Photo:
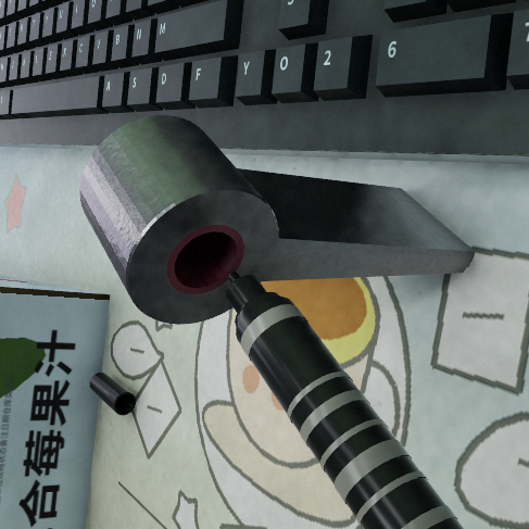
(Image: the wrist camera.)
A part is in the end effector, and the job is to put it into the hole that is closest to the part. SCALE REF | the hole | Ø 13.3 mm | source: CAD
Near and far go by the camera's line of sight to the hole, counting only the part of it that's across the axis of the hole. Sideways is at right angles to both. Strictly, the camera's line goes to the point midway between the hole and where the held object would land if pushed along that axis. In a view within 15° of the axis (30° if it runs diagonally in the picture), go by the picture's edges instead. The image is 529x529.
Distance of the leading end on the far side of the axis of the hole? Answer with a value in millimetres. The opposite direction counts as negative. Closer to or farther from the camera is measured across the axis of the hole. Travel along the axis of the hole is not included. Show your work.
Leading end at (231, 273), hole at (206, 260)
Gap along the axis ≈ 2.7 mm
Pushed straight in, it lands at (225, 265)
Its miss has a component of 14.9 px away from the camera
Scale that way ≈ 3.58 px/mm
Offset = 14.9 / 3.58 = 4.2 mm
So: 4.2

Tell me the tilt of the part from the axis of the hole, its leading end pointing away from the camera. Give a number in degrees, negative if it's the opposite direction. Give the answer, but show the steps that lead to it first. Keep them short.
If it were straight, the part would be seen about 47° from end-on
It's seen about 56° from end-on
Its rear end leans 56 - 47 = 9° away from the camera, so its leading end points toward the camera
So: -9
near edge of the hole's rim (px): (191, 240)
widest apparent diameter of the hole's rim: 68 px
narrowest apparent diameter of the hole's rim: 48 px
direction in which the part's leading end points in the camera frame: [-0.46, -0.64, 0.62]
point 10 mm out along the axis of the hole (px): (228, 291)
